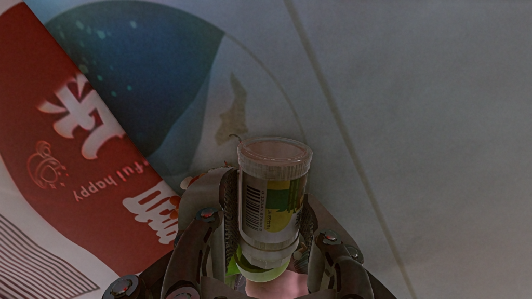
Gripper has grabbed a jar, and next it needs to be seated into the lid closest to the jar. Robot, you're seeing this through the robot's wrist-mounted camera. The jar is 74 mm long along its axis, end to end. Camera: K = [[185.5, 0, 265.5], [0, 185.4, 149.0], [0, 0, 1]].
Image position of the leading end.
[267, 244]
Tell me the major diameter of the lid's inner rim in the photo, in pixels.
52
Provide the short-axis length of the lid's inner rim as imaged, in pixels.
41
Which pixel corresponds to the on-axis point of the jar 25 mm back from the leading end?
[269, 216]
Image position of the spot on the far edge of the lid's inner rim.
[257, 227]
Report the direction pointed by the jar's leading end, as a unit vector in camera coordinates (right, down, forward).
[-0.06, 0.93, 0.35]
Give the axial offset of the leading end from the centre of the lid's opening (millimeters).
6.6
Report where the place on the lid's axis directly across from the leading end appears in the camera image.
[260, 238]
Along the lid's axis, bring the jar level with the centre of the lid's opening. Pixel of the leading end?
[268, 251]
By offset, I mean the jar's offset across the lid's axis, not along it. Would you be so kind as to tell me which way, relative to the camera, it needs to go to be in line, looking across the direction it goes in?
Away from the camera
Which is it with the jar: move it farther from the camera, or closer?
Move it farther from the camera, 7.1 mm.
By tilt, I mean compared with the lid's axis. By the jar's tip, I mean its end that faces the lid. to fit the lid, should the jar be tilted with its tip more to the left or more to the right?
right
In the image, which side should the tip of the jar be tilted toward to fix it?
Right
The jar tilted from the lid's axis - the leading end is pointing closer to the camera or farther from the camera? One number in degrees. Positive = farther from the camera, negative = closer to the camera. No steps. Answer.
3
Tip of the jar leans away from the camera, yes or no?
Yes
